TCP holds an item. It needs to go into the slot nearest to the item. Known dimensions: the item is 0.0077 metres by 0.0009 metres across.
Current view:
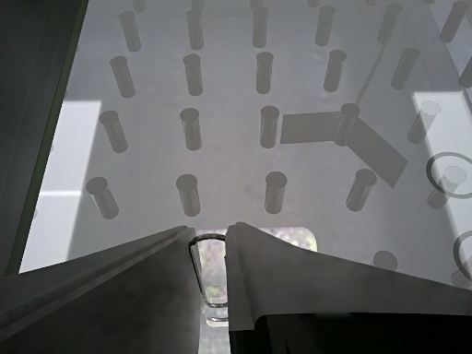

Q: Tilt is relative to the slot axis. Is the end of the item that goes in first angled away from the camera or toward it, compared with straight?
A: toward
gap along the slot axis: 0.0007 m
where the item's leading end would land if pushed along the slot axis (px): (223, 321)

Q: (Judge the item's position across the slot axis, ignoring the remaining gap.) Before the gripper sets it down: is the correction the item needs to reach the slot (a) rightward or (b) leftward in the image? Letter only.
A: a
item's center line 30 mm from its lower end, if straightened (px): (216, 263)

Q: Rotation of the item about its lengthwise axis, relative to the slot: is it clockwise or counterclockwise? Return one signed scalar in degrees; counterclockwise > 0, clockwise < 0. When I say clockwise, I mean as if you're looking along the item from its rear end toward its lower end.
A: 1
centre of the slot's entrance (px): (234, 301)
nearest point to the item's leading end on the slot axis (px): (234, 300)

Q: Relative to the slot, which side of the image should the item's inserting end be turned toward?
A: Left
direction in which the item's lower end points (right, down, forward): [0.05, 0.60, 0.80]

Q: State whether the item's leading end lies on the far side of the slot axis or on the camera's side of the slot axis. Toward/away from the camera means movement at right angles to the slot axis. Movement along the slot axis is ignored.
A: camera's side

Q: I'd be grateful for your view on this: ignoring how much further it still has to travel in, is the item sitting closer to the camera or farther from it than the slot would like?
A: closer
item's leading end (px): (223, 320)
